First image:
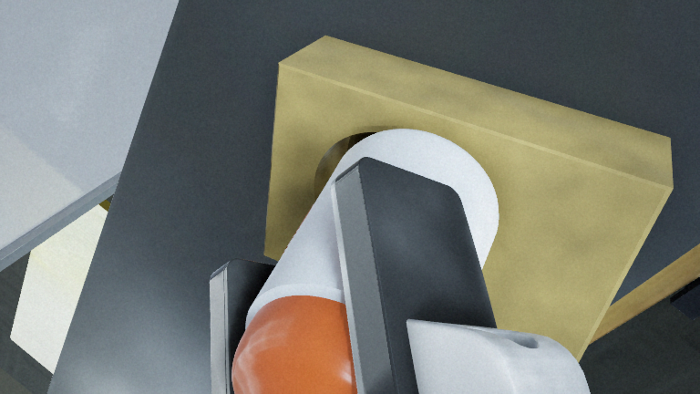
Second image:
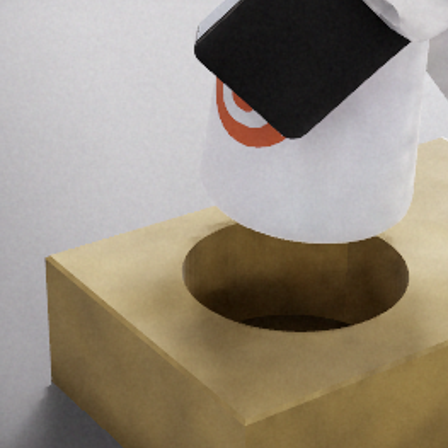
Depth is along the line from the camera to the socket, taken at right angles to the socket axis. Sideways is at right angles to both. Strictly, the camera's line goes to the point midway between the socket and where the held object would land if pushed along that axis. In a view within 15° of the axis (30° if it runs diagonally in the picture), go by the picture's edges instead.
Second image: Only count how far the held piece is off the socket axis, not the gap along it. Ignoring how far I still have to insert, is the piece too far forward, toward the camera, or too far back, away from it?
It's too far back.
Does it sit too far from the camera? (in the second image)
Yes.
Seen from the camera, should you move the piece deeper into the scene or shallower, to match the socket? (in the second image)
Shallower
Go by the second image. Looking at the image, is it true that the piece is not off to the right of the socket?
No
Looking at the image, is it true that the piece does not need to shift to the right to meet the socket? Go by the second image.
Yes
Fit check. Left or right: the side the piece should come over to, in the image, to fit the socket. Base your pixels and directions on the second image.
Left
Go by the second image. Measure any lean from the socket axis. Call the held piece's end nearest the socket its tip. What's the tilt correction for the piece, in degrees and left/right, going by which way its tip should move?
5° right
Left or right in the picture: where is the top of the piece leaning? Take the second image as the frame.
Right
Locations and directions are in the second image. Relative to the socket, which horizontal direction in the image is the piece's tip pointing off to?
Left
